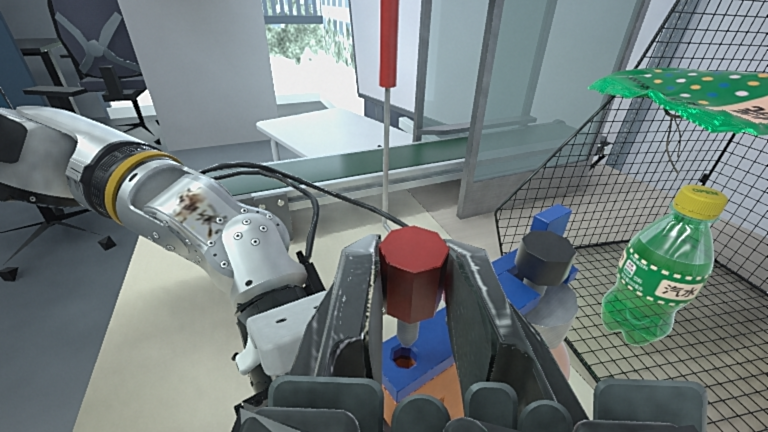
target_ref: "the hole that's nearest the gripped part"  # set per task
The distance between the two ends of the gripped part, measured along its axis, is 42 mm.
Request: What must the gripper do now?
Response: Tilt the gripped part's back end 4° away from the camera, pivoting on its lower end. Then guide it straight in.

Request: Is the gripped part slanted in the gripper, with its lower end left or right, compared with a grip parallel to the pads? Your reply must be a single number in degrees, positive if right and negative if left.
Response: 0

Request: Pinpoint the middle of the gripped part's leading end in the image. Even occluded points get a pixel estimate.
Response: (406, 341)

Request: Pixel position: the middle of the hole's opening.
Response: (404, 355)

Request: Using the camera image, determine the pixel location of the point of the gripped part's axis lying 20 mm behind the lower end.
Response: (409, 302)

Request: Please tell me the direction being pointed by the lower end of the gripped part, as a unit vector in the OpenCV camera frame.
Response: [-0.01, 0.80, 0.60]

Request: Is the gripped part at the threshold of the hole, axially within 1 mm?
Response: No

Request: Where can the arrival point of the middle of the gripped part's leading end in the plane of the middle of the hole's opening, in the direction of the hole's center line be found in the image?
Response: (405, 356)

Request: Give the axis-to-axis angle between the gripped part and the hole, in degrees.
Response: 4
